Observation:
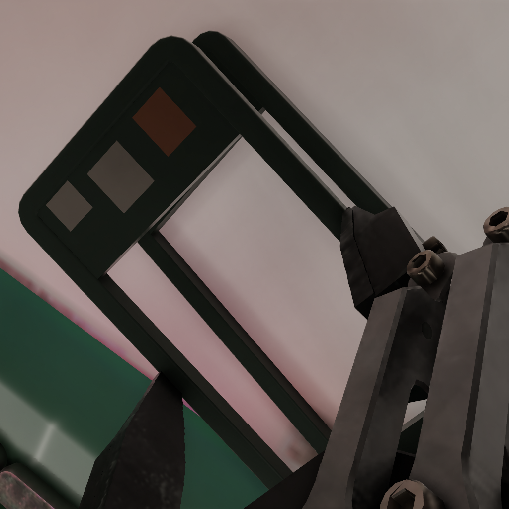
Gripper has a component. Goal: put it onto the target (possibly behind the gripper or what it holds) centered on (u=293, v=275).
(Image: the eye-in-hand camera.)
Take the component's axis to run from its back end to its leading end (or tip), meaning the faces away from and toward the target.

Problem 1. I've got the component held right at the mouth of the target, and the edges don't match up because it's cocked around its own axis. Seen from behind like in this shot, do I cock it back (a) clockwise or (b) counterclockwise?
b

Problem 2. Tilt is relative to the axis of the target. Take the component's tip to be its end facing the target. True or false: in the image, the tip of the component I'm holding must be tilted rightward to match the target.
True

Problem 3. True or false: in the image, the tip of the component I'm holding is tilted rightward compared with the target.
False

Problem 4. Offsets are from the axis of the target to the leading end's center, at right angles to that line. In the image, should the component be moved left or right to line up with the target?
Left

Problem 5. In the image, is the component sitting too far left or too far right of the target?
Right

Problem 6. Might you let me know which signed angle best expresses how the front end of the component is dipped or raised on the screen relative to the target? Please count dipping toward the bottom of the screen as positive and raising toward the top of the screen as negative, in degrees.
-3°

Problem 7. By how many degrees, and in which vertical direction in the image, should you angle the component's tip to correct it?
3° down

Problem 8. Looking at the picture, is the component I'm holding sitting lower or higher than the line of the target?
lower

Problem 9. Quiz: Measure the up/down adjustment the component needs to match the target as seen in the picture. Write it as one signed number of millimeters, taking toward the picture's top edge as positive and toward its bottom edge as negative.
+11 mm
